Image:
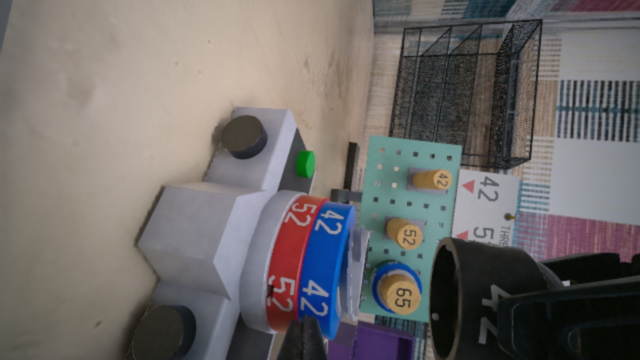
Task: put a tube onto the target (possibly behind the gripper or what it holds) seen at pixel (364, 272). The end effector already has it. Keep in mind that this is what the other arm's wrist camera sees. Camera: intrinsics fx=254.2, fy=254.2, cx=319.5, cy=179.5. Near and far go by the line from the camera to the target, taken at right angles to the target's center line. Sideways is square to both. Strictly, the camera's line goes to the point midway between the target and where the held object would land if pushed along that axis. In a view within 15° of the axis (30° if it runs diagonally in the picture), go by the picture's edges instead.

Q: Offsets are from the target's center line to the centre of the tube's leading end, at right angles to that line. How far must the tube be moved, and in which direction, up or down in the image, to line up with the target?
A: 3.6 mm up
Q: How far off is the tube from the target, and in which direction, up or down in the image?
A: 3.6 mm down
